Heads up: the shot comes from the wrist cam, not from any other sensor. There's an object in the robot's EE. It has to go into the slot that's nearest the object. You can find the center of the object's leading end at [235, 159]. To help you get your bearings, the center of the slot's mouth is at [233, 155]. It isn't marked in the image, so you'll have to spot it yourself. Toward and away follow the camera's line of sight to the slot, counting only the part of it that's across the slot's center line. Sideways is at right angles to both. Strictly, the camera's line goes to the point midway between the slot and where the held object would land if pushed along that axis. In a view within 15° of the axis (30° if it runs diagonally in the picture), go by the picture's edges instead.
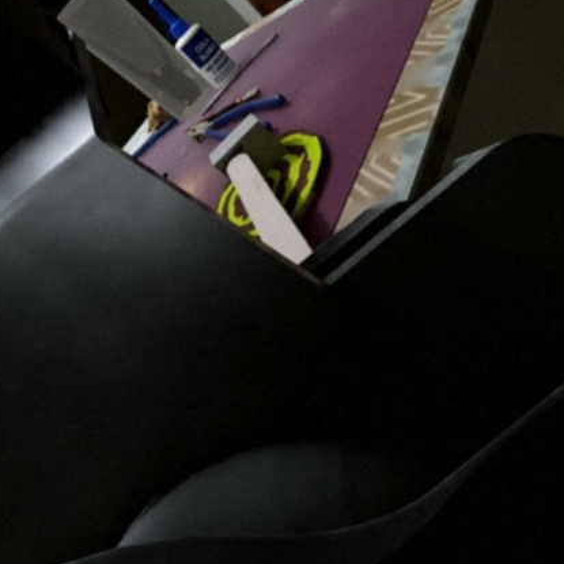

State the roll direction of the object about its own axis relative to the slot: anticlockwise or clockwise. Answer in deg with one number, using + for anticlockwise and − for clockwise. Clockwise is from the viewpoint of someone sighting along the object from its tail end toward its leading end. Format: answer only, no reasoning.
-5
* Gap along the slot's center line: 2.3 mm
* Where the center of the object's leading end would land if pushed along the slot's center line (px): [234, 158]
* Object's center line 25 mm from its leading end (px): [245, 176]
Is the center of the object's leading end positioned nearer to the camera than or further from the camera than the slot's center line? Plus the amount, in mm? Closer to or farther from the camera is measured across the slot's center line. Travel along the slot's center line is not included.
2.3 mm further
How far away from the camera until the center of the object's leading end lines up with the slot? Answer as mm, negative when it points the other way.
-2.3
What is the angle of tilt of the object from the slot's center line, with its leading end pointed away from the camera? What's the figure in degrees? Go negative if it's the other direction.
-7
